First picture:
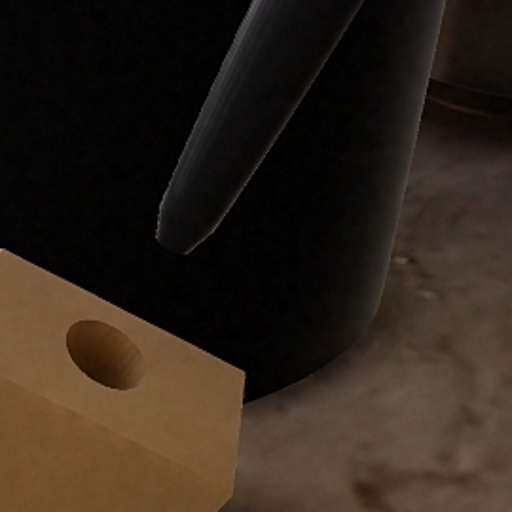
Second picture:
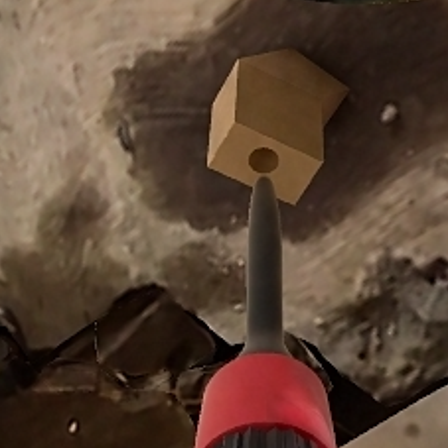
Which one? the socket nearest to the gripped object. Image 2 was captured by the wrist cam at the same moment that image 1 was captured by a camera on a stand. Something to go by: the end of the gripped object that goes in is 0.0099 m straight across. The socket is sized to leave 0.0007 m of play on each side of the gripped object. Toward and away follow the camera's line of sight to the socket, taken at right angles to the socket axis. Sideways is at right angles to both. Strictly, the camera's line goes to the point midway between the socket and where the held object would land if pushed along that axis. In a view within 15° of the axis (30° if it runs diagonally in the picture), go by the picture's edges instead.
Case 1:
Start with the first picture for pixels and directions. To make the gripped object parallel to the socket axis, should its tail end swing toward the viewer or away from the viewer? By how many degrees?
Toward, 9°
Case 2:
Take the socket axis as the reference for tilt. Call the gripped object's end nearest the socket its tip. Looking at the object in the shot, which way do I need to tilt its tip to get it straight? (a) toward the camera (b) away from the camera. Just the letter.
b
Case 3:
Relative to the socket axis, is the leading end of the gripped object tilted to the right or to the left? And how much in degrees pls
Right, 7°
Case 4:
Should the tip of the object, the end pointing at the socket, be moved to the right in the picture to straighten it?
No
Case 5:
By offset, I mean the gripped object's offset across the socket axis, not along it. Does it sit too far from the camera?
Yes.
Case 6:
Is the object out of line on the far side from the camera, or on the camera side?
On the far side from the camera, 2.2 mm.
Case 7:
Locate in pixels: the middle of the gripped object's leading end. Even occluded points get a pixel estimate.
(172, 243)
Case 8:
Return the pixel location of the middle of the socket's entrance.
(106, 354)
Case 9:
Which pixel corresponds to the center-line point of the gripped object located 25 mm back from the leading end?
(279, 50)
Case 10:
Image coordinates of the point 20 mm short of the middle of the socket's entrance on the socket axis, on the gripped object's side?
(190, 243)
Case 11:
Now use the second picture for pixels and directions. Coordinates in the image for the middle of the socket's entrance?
(263, 160)
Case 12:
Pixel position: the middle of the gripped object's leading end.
(263, 181)
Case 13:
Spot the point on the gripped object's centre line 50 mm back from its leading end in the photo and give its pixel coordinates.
(264, 241)
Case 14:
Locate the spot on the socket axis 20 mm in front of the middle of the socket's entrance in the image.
(262, 192)
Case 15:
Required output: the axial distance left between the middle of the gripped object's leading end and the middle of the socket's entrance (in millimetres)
17.1 mm
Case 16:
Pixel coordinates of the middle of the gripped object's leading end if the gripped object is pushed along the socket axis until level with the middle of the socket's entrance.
(264, 154)
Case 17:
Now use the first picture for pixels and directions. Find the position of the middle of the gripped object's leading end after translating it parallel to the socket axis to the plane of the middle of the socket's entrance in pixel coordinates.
(102, 337)
